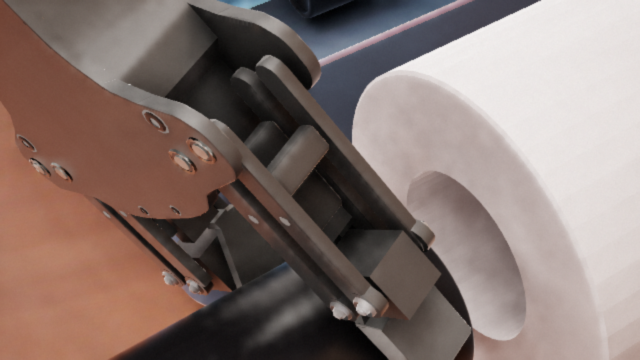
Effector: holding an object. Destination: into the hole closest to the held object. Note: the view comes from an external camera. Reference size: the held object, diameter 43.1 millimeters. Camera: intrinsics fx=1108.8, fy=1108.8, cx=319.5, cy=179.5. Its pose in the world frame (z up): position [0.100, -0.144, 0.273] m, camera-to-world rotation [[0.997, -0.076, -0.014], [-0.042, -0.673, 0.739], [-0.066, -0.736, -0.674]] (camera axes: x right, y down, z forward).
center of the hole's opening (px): [463, 256]
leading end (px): [408, 301]
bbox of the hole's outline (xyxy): [406, 170, 526, 340]
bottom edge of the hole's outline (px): [510, 339]
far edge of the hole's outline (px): [429, 275]
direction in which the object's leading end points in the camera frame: [0.79, -0.38, 0.49]
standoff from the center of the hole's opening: 17.5 mm
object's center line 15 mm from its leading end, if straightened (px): [354, 331]
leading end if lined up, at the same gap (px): [402, 289]
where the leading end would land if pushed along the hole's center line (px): [469, 267]

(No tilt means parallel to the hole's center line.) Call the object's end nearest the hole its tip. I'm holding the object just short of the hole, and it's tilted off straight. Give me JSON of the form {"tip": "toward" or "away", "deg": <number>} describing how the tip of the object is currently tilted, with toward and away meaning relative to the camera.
{"tip": "away", "deg": 7}

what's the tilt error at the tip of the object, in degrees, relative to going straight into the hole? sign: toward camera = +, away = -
-7°

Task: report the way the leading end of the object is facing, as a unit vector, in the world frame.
[0.81, 0.58, -0.10]

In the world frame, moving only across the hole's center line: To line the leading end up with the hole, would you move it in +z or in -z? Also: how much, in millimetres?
1.8 mm +z

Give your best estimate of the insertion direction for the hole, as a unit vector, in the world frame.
[0.86, 0.52, 0.00]
